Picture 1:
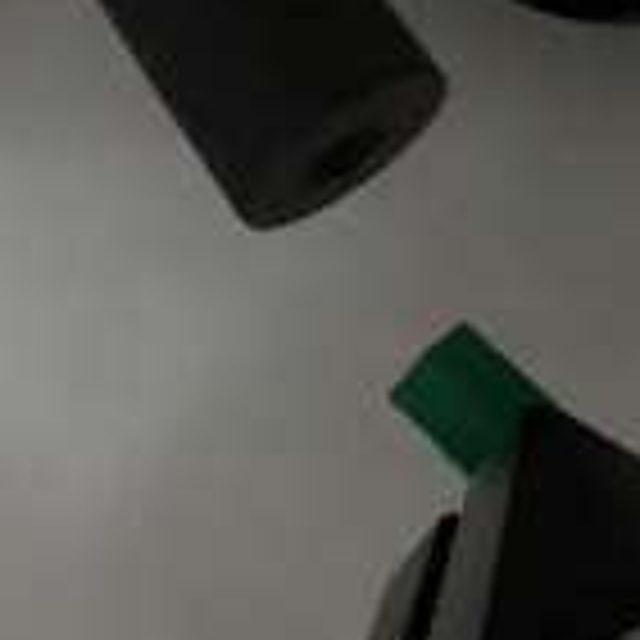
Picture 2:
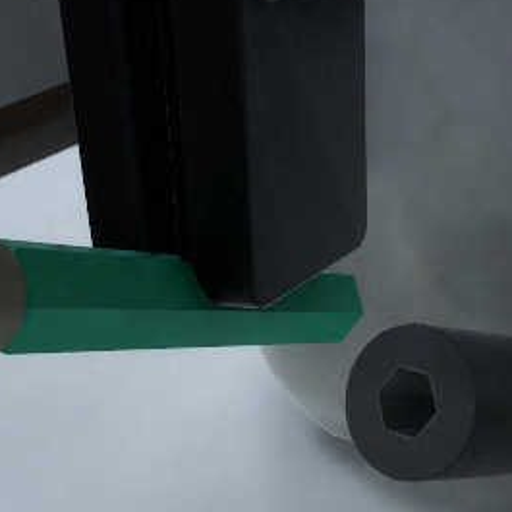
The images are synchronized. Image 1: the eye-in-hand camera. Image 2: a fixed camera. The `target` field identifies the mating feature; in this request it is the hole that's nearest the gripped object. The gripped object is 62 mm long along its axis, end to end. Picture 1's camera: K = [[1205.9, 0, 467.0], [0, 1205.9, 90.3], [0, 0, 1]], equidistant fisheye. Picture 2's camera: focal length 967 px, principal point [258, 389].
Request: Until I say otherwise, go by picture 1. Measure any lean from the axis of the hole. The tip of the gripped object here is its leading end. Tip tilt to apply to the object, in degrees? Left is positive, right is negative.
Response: -11°

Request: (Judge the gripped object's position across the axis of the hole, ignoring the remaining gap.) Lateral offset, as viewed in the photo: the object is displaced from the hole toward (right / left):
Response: Left

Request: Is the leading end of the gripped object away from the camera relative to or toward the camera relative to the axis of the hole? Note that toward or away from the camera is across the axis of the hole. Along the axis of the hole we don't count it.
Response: Toward

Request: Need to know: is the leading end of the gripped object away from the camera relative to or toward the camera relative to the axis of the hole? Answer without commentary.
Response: Toward

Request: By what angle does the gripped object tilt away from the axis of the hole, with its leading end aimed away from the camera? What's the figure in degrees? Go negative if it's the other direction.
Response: 2

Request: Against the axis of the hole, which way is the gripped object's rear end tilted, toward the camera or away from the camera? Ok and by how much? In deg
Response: Toward, 2 degrees

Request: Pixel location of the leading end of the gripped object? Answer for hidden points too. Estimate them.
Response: [425, 363]

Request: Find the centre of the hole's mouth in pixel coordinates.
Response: [347, 155]

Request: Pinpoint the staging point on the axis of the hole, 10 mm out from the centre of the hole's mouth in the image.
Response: [421, 256]

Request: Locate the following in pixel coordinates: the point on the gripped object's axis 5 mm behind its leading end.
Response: [479, 413]

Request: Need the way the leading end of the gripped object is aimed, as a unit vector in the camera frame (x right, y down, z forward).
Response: [-0.73, -0.63, 0.29]

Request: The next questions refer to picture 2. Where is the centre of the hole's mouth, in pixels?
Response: [406, 402]

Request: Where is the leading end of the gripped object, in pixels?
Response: [332, 305]

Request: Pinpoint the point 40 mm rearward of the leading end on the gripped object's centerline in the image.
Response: [71, 297]

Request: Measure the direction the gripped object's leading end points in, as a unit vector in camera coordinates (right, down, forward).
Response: [0.55, -0.06, 0.83]

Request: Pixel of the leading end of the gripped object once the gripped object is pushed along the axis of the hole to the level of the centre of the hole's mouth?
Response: [425, 318]

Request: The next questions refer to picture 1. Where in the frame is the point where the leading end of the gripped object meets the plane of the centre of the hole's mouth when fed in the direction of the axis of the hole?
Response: [277, 155]

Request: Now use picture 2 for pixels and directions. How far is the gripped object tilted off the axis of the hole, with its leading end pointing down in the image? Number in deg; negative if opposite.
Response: -4

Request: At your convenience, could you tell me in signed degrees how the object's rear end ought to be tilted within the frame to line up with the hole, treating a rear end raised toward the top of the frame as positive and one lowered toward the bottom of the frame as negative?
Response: +4°

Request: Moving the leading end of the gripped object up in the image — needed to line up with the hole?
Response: No

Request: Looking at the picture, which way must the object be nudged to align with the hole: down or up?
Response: Down
